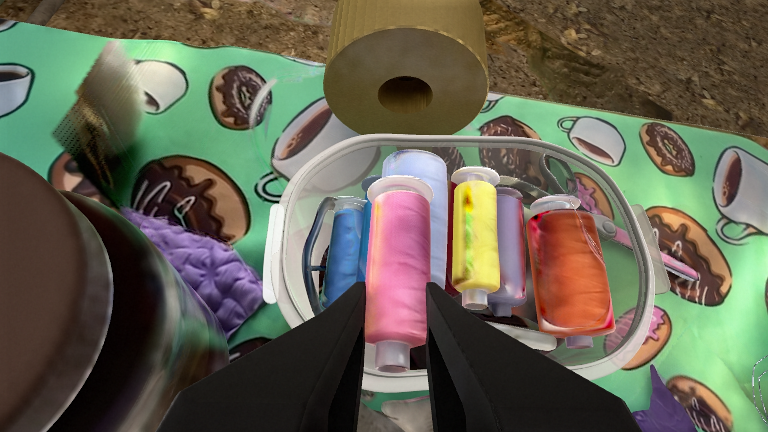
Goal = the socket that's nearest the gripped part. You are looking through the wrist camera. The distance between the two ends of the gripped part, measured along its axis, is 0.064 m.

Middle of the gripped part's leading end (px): (400, 193)
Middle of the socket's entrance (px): (405, 96)
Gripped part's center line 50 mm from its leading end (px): (395, 324)
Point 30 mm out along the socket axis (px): (403, 146)
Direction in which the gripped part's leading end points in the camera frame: [0.05, -0.85, 0.53]
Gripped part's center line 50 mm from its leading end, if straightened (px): (395, 327)
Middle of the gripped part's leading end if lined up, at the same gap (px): (401, 214)
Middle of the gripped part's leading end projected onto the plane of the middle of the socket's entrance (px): (404, 69)

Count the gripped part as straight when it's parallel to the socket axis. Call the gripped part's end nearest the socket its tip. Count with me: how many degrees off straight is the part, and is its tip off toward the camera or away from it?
5 degrees, away from the camera.

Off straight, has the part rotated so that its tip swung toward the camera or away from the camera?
Away from the camera

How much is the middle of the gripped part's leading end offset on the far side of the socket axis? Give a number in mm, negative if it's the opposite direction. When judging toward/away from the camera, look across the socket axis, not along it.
-16.9

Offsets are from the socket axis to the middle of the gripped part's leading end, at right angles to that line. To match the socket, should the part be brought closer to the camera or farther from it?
Farther
